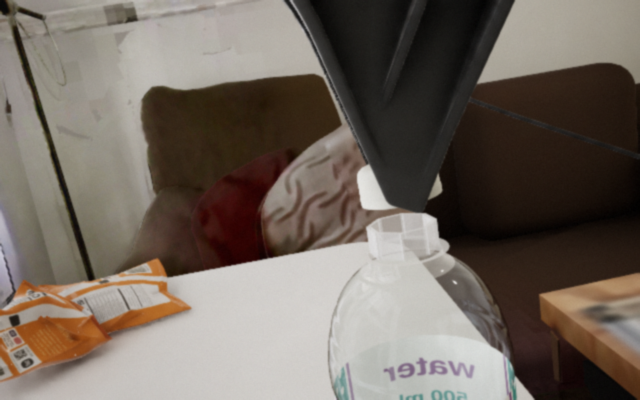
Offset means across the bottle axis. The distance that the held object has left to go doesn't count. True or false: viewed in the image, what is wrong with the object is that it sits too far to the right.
True
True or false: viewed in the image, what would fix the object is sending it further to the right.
False
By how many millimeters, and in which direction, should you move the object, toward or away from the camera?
13.2 mm toward the camera
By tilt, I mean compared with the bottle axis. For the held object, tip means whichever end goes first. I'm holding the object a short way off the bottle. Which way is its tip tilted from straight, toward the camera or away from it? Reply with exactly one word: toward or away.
toward
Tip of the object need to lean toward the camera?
No
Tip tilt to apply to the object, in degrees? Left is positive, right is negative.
+4°
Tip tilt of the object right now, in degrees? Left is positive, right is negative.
-4°
